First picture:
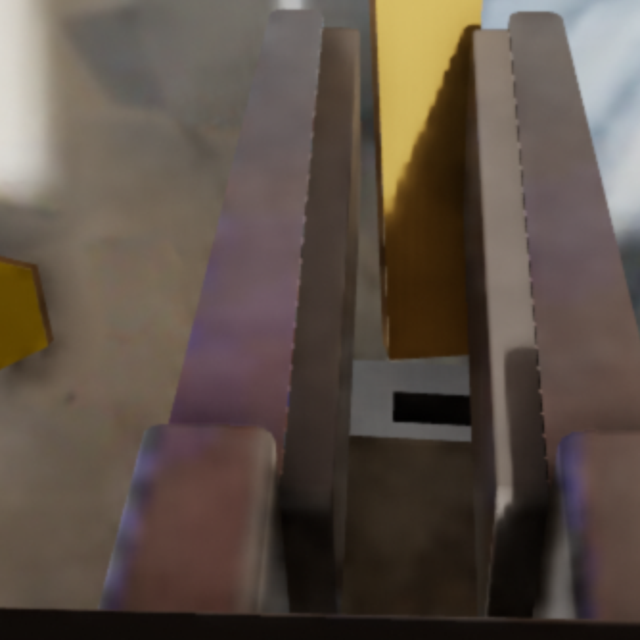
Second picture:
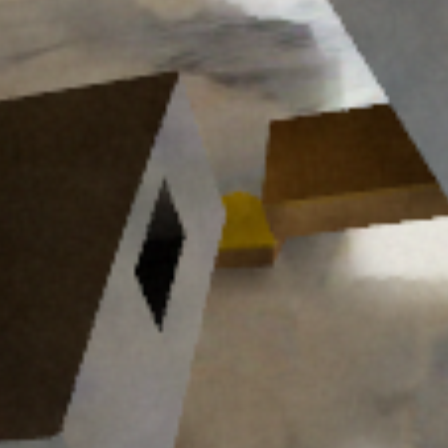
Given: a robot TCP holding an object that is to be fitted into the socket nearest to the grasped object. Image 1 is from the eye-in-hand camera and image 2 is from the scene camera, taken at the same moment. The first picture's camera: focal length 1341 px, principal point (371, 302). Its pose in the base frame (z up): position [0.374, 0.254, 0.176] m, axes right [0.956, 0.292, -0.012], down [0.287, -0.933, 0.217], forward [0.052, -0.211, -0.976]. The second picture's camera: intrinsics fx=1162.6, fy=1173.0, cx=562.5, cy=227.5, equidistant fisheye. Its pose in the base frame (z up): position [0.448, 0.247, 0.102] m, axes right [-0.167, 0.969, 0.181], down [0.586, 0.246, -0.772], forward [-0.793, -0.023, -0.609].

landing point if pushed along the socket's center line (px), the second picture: (154, 195)
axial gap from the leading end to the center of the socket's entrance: 9 mm
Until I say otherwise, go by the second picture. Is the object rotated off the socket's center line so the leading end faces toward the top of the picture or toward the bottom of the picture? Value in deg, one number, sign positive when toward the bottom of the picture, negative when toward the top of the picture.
+0.7
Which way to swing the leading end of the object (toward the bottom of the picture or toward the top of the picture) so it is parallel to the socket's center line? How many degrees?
up, 0.7 degrees
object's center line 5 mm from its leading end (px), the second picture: (338, 169)
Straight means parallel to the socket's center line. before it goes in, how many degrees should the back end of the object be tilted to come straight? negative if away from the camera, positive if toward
+4.1°
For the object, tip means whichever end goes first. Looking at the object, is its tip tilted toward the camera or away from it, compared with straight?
toward
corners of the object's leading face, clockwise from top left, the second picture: (264, 121), (275, 156), (273, 239), (261, 205)
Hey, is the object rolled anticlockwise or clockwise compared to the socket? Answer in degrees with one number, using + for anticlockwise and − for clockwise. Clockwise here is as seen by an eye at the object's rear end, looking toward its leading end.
+11.5
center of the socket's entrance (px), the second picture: (161, 252)
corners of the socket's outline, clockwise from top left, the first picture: (393, 391), (497, 397), (500, 427), (392, 421)
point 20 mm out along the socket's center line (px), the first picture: (461, 227)
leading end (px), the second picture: (268, 179)
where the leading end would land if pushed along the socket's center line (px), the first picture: (420, 425)
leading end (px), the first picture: (426, 350)
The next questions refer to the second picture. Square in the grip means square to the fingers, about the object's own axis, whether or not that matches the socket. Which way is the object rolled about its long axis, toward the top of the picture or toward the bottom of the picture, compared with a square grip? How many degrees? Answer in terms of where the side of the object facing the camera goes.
down, 11.3 degrees
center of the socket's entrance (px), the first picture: (445, 409)
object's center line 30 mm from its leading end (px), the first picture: (426, 38)
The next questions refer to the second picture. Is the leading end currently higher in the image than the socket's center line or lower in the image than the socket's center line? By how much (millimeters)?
higher, 4 mm
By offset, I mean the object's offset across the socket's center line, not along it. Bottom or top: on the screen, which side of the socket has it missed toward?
top
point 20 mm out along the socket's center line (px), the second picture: (437, 218)
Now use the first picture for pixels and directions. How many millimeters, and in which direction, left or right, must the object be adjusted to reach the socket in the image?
2 mm, right
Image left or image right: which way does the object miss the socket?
Image left
